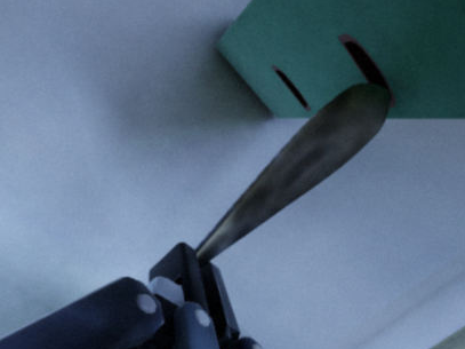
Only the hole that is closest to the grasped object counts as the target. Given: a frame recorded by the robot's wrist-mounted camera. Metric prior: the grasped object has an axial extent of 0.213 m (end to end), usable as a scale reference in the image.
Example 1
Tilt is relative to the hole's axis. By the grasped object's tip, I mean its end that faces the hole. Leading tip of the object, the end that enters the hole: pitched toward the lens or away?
Toward the lens
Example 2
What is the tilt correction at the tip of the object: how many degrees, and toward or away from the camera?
4° away from the camera
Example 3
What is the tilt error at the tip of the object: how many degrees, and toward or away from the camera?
4° toward the camera
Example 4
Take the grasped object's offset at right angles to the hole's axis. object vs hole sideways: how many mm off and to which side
8.0 mm, right
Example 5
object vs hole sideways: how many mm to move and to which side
8.0 mm, left
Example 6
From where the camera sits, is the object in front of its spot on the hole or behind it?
in front
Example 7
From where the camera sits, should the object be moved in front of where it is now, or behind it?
behind
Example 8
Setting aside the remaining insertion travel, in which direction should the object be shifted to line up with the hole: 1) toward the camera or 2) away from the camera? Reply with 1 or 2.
2
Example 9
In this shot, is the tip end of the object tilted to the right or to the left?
It's tilted to the right.
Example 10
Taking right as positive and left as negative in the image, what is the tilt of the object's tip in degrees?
5°
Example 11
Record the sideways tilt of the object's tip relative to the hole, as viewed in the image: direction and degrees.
Right, 5°
